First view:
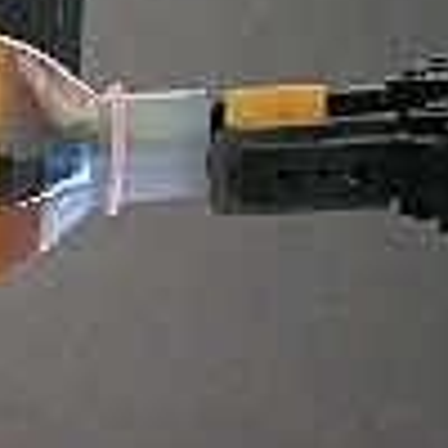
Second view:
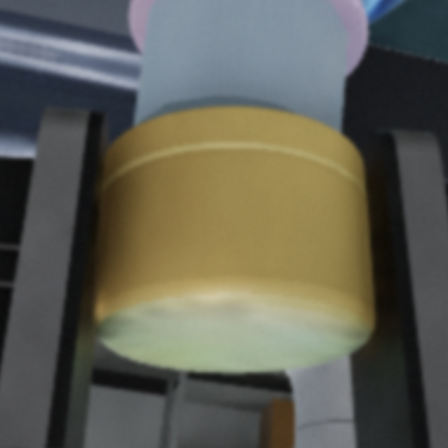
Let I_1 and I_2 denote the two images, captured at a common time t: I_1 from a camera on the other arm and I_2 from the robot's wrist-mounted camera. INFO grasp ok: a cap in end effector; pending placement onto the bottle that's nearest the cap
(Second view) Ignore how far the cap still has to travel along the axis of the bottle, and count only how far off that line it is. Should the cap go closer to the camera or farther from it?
Farther
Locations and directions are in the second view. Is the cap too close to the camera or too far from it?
Too close
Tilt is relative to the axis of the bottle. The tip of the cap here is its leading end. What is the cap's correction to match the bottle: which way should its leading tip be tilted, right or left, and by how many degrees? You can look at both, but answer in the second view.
Right, 6 degrees
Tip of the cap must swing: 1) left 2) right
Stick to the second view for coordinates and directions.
2
